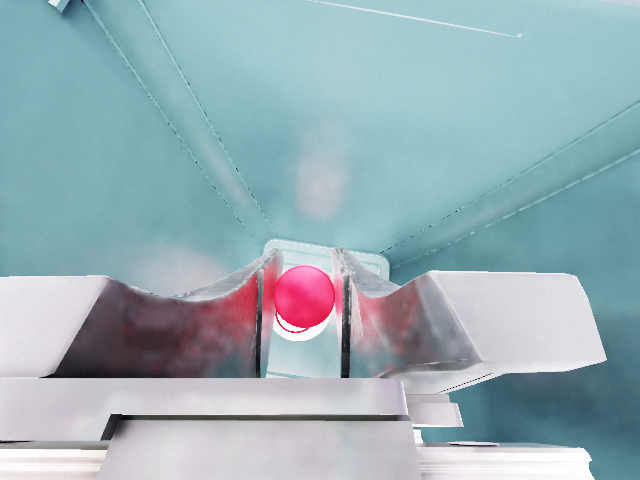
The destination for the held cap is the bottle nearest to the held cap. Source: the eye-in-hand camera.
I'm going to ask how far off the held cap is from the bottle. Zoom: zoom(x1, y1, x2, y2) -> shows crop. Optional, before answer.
zoom(230, 210, 360, 340)
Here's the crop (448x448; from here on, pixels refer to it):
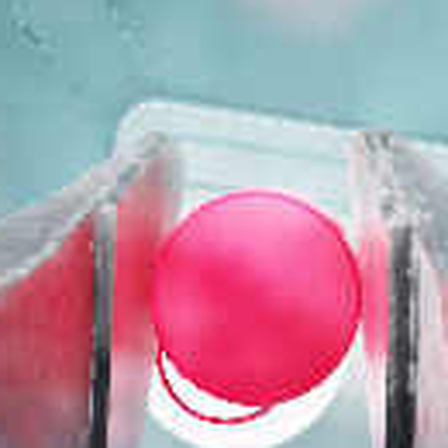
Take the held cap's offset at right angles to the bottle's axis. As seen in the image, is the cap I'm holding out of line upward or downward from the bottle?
upward
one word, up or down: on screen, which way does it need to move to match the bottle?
down
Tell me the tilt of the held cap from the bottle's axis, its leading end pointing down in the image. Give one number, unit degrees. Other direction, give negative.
-8.3
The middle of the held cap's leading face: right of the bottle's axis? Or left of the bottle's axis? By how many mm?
Right, 7 mm
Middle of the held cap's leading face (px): [262, 285]
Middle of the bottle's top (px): [226, 351]
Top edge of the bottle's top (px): [227, 286]
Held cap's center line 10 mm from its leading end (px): [256, 295]
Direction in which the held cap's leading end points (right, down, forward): [0.03, 0.07, 1.00]
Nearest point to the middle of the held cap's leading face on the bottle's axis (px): [216, 367]
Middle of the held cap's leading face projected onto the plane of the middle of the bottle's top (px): [263, 286]
